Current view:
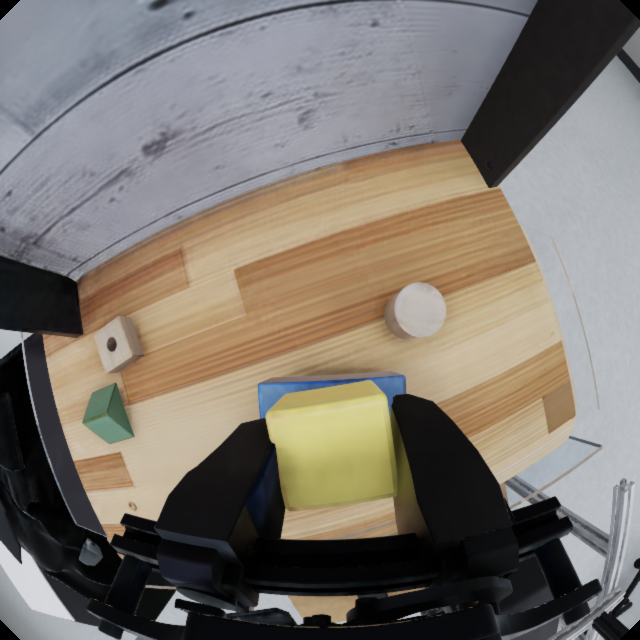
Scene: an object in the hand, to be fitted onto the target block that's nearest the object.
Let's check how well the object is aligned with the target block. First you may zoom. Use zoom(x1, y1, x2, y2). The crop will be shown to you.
zoom(210, 250, 480, 520)
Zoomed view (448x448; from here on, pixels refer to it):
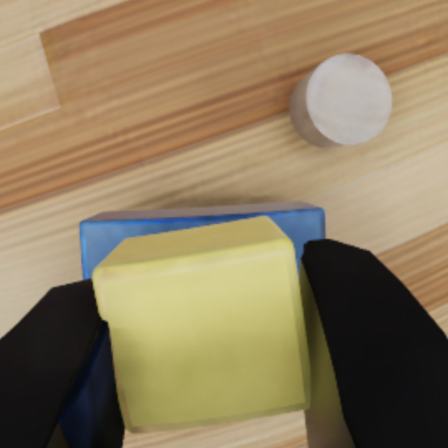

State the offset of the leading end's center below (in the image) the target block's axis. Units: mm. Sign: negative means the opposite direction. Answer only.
+0.4

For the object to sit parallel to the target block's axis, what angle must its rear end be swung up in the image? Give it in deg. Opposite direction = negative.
+1

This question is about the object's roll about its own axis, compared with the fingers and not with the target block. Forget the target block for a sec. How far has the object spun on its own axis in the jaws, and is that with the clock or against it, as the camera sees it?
7 degrees against the clock

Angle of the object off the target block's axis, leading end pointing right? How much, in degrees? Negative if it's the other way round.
+1

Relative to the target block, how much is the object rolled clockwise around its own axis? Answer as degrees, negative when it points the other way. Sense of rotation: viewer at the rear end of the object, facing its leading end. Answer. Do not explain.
-6

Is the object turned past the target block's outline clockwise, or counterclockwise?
counterclockwise

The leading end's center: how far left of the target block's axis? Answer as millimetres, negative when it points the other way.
-0.4

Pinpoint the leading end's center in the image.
[206, 294]

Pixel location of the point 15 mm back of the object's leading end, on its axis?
[206, 317]

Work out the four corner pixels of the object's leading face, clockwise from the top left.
[122, 238], [269, 214], [288, 345], [147, 366]

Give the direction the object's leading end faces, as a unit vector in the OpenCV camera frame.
[0.05, 0.08, 1.00]

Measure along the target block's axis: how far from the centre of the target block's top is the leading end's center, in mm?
Hard to tell from nearly end-on: probably 15 to 29 mm. A side view would settle it.

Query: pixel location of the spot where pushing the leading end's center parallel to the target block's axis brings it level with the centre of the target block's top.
[206, 275]

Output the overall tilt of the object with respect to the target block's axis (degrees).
1
